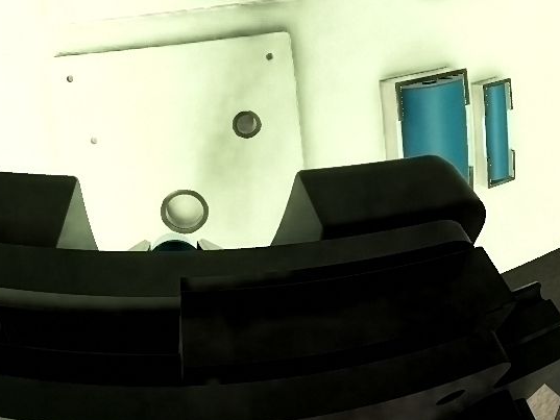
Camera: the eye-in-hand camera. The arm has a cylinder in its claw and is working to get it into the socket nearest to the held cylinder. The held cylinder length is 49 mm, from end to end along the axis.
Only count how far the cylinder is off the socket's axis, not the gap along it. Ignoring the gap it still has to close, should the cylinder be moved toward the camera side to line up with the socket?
Yes
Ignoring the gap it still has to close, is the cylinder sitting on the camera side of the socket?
No
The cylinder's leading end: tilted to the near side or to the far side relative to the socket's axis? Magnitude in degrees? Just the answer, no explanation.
18.5 degrees to the far side
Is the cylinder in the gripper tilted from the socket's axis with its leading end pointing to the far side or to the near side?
Far side
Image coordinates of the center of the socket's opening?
[184, 212]
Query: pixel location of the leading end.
[172, 252]
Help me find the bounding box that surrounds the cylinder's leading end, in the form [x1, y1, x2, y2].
[151, 232, 193, 272]
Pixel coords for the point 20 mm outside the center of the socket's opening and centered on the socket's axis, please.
[183, 226]
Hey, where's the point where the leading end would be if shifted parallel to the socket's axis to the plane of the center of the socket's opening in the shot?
[175, 222]
